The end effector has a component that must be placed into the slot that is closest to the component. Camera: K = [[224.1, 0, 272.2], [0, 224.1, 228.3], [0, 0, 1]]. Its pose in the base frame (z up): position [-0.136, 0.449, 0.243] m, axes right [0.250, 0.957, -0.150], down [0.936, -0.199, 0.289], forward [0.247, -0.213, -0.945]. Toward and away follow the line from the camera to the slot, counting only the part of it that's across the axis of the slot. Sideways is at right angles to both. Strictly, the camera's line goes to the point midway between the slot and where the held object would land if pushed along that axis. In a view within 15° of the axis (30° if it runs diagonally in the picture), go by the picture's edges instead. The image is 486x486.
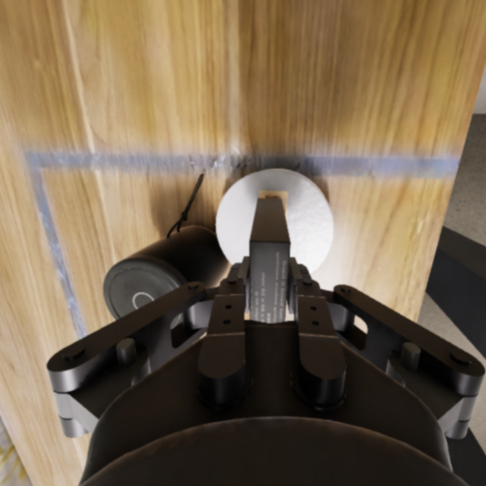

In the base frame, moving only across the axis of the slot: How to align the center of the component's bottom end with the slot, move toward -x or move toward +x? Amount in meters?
+x, 0.001 m
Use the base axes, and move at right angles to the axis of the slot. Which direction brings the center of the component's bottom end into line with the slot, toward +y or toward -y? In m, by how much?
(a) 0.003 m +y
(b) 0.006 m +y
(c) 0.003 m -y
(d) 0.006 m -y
a
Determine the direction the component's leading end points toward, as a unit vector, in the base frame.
[-0.13, -0.13, -0.98]
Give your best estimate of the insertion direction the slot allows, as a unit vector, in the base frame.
[0.00, 0.00, -1.00]
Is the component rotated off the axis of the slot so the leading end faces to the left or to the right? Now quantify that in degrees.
left, 11°
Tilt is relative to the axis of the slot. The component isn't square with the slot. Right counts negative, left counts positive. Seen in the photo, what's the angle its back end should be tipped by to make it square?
11°
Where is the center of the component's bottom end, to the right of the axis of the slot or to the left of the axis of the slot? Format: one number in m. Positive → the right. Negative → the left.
-0.003
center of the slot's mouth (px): [272, 231]
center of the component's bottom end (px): [268, 232]
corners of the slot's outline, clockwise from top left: [260, 195], [286, 196], [283, 265], [260, 263]
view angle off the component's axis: 23°
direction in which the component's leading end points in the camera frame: [-0.01, -0.38, 0.93]
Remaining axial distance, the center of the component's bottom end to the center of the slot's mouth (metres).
Unclear at this size: about 0.000 to 0.022 m. A closer look would help.
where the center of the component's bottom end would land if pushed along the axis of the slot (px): [269, 231]
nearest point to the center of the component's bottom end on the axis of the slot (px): [271, 233]
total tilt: 11°
